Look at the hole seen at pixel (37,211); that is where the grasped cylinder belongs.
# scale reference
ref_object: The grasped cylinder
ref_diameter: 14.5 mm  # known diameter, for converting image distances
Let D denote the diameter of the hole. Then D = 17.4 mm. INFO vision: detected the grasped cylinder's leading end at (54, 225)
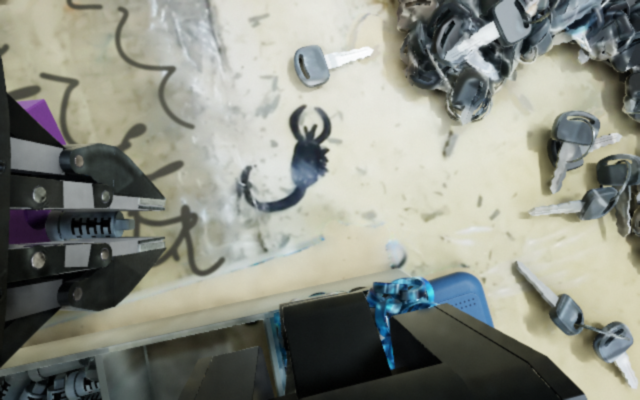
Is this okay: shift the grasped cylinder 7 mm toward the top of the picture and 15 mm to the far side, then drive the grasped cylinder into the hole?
No. Tilt the grasped cylinder's back end 6.9° toward the top of the picture and 5.0° to the near side, pivoting on its leading end. Then make that move, and push it straight in.
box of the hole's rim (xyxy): [23, 193, 50, 229]
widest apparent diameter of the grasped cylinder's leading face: 34 px
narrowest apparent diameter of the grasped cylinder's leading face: 19 px
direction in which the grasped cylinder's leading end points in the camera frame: [-0.99, 0.00, -0.17]
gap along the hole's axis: 16 mm
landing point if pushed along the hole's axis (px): (14, 230)
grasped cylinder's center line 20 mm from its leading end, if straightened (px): (102, 219)
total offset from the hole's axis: 17 mm
